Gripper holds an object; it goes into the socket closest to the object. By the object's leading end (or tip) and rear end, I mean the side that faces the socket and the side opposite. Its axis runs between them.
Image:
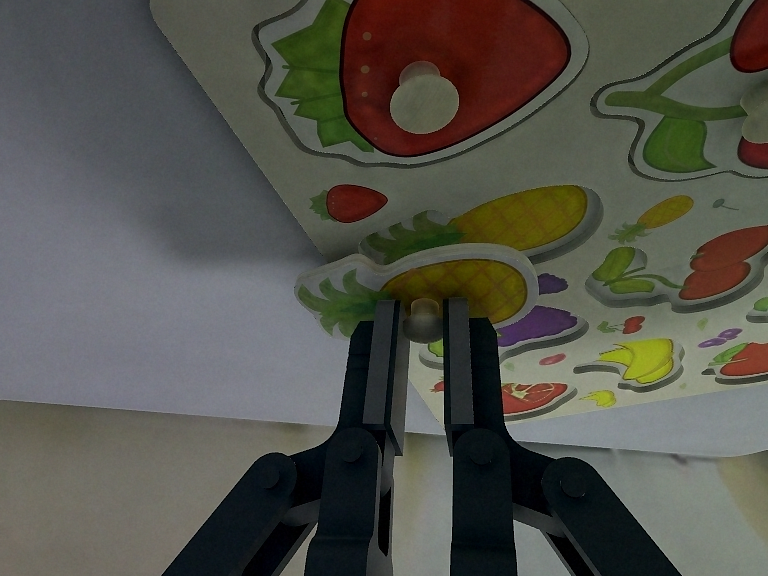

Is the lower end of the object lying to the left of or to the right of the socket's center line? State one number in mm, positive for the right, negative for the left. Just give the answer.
-20.7
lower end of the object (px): (416, 291)
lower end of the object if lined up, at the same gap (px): (488, 278)
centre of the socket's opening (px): (480, 242)
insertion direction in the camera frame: [-0.07, -0.85, 0.52]
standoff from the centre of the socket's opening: 12.7 mm
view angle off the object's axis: 52.4 degrees

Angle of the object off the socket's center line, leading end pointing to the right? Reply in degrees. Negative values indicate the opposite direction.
7.0

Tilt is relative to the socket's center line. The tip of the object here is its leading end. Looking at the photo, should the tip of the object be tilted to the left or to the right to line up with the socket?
To the left.
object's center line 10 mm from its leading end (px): (414, 319)
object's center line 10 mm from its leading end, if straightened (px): (419, 321)

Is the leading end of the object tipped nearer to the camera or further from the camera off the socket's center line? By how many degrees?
further, 8.2 degrees
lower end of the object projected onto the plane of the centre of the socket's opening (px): (411, 254)
